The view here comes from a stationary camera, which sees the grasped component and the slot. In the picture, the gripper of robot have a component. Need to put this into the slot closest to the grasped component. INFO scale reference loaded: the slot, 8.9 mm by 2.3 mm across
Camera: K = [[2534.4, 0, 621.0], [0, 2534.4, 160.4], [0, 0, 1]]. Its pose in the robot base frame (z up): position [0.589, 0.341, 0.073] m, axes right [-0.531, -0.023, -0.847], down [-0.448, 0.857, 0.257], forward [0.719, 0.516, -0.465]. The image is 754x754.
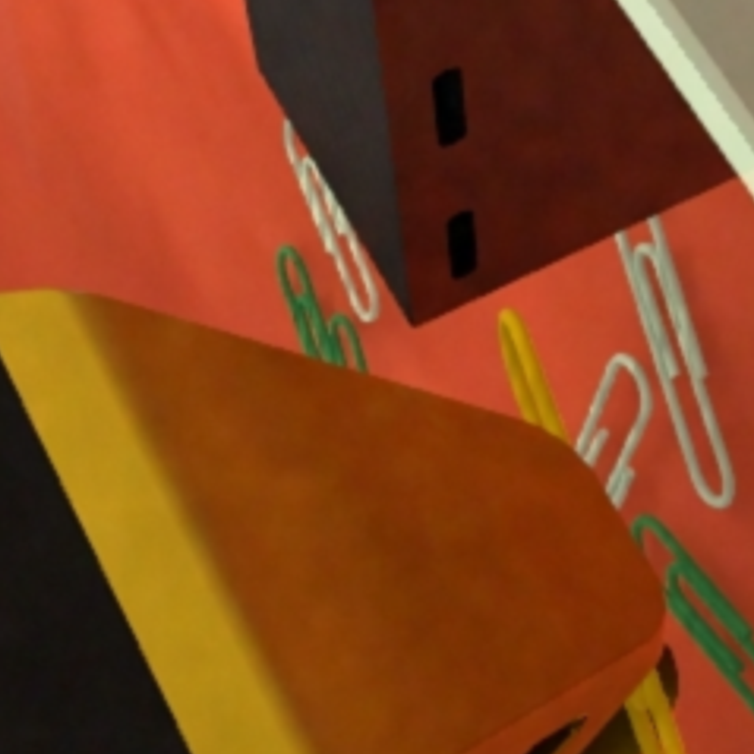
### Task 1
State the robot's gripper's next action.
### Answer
Tilt the component's rear end 10 deg right, pivoting on its leading end. Move the component 4 mm right and 1 mm to the far side. Then push it straight in.

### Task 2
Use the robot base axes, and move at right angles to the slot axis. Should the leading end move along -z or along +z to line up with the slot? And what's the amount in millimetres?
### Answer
4 mm -z

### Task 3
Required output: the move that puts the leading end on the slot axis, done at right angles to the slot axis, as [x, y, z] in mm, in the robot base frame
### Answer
[-0.4, -1.0, -4.3]

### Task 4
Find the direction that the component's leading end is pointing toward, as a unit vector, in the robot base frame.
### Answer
[0.90, -0.40, -0.16]

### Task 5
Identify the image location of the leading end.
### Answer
(504, 316)

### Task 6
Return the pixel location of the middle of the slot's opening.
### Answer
(449, 108)

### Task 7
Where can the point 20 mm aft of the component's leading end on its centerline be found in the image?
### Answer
(604, 585)

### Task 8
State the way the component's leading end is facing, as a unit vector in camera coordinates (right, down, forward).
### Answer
[-0.33, -0.79, 0.52]

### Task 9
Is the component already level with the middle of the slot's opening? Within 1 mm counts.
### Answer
no

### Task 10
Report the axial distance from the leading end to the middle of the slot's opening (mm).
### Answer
17

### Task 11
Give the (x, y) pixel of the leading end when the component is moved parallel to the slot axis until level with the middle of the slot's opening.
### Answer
(391, 134)

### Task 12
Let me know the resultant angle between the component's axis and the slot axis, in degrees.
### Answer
10
